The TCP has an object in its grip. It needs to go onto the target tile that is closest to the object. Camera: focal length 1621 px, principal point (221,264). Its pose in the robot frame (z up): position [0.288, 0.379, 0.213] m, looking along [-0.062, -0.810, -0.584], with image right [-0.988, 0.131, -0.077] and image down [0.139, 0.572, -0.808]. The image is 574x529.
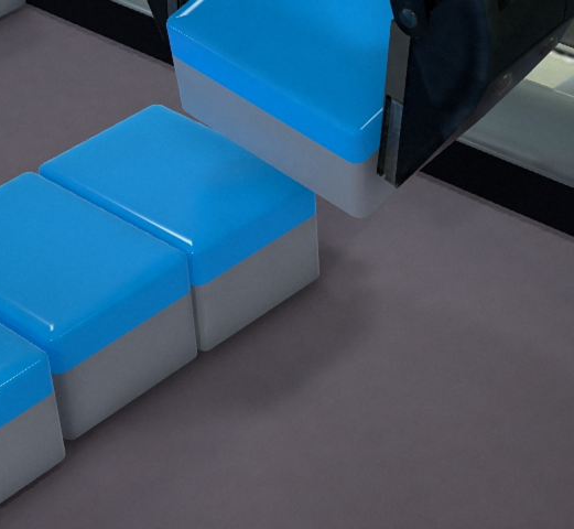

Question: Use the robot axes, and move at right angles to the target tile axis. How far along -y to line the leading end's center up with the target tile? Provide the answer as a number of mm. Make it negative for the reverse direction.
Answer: 2
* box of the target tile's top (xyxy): [32, 98, 319, 252]
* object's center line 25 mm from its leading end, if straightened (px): (319,6)
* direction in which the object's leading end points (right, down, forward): [0.11, 0.60, 0.79]

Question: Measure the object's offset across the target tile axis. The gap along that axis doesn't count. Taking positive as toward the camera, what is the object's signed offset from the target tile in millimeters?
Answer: -1 mm

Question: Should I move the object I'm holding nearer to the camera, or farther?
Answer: I should move it nearer.

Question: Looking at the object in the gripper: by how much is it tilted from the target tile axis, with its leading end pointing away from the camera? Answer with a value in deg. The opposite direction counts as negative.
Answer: 16.9

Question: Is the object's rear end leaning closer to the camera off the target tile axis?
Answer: yes
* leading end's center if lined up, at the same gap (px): (168,129)

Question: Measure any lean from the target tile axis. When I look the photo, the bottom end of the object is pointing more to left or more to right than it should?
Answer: right

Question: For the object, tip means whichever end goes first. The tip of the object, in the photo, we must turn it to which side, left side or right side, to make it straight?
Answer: left
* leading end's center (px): (324,113)
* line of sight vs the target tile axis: 57.8 deg
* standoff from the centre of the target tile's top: 10 mm

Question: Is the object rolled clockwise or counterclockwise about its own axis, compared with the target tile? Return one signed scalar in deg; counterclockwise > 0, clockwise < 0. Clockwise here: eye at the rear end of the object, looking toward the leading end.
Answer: 1.4

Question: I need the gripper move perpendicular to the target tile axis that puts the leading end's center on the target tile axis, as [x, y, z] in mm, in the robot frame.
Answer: [32.9, -2.0, 0.0]
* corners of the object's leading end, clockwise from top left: (178,110), (290,13), (475,116), (362,226)

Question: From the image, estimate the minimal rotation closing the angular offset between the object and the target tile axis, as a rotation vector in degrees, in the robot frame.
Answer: [17, -5, 0]
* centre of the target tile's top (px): (173,169)

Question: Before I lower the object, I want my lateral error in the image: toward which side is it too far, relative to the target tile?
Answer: The right.

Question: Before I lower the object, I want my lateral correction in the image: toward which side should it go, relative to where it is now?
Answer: The left.
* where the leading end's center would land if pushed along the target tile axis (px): (326,153)
